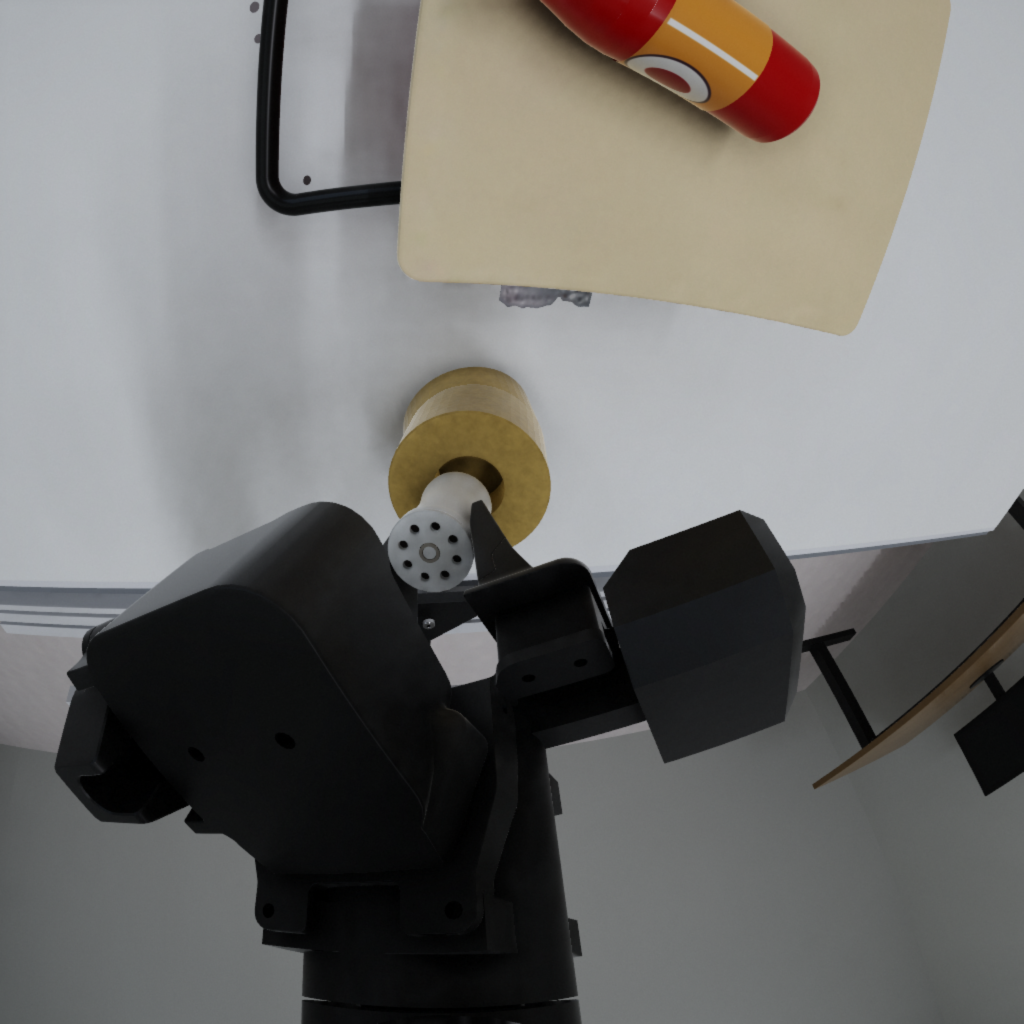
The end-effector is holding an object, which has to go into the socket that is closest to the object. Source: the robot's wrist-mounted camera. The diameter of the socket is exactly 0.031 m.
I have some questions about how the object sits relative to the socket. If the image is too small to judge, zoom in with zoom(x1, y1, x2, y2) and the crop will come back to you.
zoom(350, 430, 580, 660)
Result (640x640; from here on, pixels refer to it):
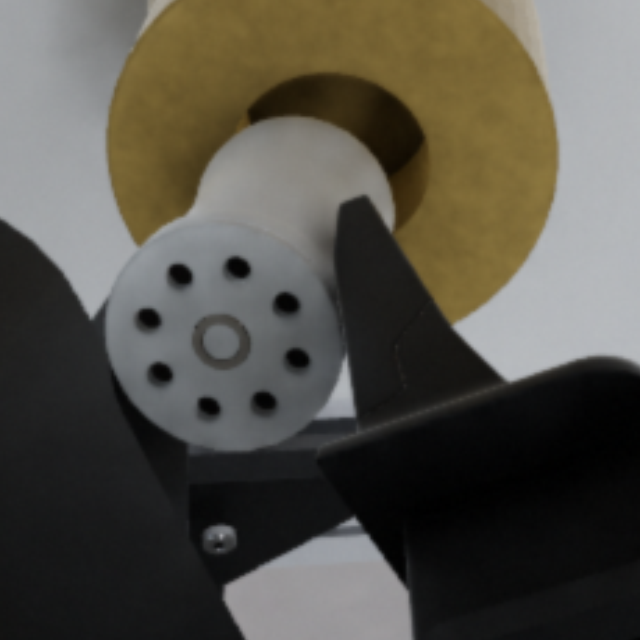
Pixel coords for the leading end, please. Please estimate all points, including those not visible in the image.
(297, 209)
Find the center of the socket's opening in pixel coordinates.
(330, 165)
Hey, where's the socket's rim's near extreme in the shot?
(346, 74)
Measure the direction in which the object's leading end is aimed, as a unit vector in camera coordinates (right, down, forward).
[0.07, -0.30, 0.95]
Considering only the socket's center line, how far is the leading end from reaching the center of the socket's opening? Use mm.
3.7 mm
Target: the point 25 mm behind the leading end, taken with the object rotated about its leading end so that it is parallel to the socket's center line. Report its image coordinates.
(282, 294)
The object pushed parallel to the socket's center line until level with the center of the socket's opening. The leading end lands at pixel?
(300, 197)
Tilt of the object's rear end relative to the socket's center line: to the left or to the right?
Left
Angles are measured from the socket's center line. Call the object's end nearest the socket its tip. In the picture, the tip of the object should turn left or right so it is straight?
left
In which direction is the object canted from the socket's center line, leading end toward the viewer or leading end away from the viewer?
Away
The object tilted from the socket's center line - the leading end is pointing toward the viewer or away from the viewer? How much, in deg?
Away, 11 deg
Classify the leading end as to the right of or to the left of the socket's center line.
Left
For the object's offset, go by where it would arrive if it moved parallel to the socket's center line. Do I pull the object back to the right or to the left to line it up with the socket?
right
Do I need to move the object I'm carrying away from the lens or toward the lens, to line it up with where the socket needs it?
I need to move it toward the lens.
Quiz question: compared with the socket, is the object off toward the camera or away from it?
Away from it
